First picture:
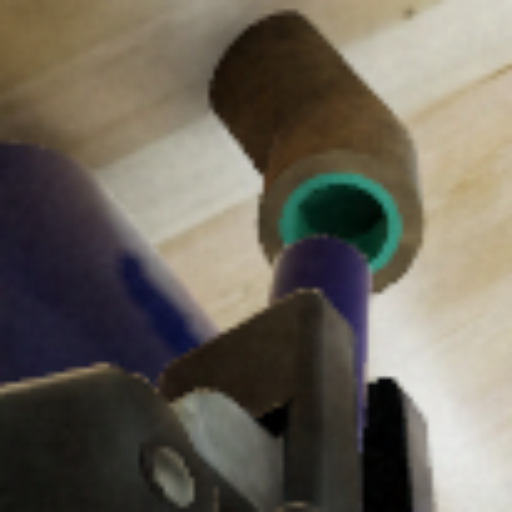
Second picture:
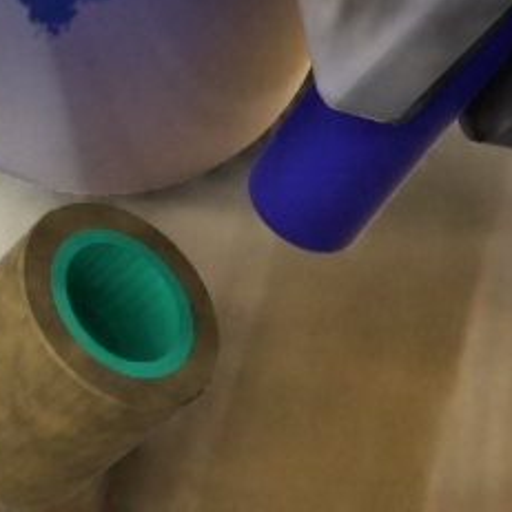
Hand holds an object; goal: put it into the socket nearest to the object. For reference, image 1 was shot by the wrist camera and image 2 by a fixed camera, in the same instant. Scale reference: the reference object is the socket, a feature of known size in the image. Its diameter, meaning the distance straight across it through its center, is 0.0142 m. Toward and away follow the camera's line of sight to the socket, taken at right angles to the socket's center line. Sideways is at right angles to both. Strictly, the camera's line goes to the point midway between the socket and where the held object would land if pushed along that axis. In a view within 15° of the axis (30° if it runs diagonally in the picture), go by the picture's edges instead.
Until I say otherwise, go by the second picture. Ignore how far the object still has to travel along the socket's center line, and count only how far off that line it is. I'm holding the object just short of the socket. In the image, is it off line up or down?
down
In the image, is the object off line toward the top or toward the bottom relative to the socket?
Toward the bottom
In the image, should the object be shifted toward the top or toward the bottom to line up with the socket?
Toward the top
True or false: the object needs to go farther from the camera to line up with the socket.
False
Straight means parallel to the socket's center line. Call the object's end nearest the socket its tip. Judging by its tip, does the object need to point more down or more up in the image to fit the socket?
up
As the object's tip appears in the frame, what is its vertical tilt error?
Tip tilted down
